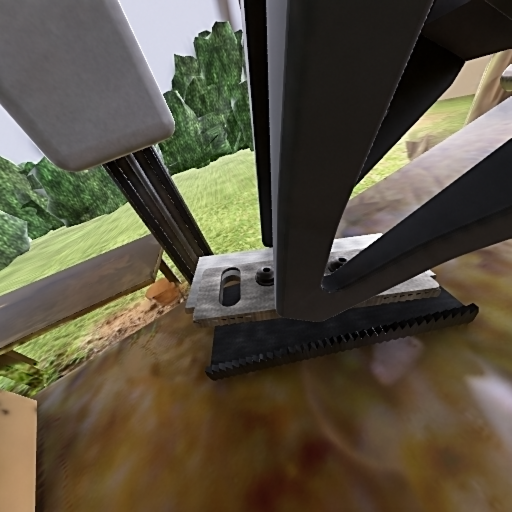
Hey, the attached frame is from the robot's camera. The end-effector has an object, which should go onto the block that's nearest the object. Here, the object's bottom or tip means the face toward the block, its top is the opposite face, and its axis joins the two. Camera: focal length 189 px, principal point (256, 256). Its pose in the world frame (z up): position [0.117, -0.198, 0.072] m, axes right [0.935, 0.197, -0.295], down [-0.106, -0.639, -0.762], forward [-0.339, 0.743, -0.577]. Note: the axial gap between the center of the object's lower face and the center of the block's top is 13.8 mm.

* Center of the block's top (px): (311, 297)
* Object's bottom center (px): (301, 275)
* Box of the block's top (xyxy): [209, 239, 475, 379]
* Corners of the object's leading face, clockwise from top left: (200, 262), (379, 238), (450, 295), (182, 331)
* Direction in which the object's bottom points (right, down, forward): [0.10, 0.81, 0.58]
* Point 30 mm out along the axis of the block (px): (299, 239)
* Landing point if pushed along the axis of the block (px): (306, 298)

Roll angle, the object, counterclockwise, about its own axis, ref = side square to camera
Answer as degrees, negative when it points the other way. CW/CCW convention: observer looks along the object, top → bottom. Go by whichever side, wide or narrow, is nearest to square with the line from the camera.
+17

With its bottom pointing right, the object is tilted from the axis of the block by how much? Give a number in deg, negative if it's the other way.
-11

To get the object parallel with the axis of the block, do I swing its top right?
No

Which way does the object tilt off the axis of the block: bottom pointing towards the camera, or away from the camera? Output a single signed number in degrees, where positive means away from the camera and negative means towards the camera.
-2

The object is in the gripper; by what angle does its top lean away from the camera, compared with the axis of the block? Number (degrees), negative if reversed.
+2

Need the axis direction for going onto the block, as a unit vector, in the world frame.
[0.00, 0.00, -1.00]
